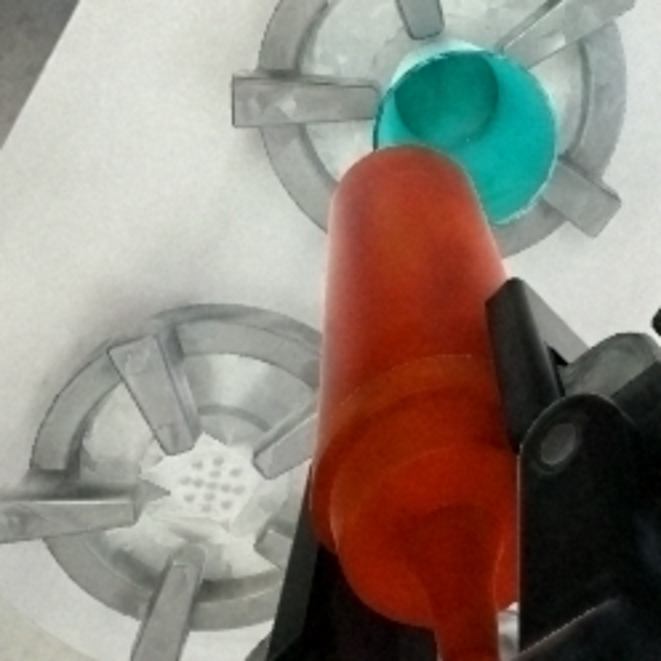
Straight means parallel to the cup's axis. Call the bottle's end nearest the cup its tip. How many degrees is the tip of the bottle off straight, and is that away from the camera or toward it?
4°, toward the camera

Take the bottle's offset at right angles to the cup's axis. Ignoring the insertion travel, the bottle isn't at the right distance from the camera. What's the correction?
Bring it closer to the camera.

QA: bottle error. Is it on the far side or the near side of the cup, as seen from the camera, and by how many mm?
Far side, 9.6 mm

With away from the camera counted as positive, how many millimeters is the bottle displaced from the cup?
9.6 mm

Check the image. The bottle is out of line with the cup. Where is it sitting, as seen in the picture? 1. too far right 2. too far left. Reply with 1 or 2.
2

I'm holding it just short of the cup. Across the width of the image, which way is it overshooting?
To the left.
